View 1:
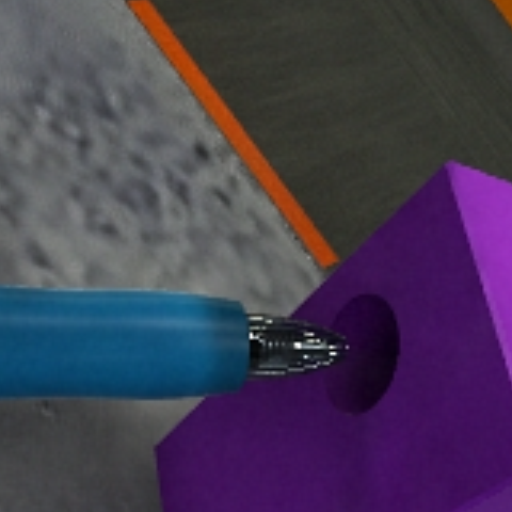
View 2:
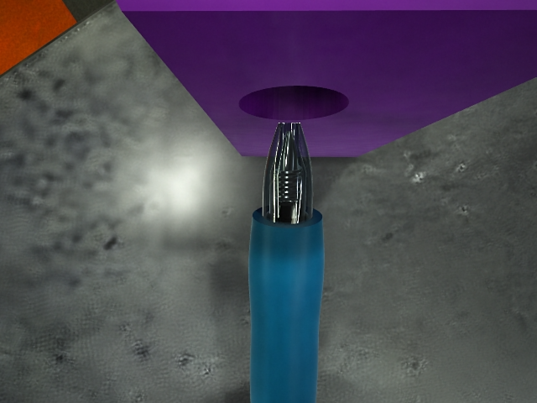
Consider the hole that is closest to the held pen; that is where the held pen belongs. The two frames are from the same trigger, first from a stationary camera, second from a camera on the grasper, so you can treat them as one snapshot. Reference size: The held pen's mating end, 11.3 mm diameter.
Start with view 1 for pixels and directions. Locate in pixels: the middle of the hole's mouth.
(358, 354)
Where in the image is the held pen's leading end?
(342, 348)
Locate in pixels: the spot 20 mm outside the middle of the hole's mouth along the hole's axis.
(200, 322)
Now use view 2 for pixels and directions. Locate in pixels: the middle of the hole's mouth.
(292, 106)
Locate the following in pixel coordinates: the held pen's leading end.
(289, 122)
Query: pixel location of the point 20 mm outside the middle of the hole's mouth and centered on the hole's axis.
(291, 264)
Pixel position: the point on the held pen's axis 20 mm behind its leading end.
(286, 264)
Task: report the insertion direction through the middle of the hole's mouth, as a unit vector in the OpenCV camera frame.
[0.01, -1.00, -0.02]
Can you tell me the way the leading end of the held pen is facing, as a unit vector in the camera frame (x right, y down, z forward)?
[0.00, -0.96, -0.29]
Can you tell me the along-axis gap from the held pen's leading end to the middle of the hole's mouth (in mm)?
2
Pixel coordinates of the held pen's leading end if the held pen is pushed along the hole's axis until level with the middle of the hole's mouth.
(289, 106)
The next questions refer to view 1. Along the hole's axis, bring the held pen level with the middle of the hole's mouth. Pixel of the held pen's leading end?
(357, 351)
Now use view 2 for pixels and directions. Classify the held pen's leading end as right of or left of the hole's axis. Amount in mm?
0 mm
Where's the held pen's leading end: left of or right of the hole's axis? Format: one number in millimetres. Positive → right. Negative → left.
0
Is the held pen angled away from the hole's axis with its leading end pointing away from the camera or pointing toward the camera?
Toward
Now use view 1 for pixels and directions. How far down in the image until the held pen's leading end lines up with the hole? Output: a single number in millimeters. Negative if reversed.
0
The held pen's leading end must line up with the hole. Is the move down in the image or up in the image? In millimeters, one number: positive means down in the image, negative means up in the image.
0
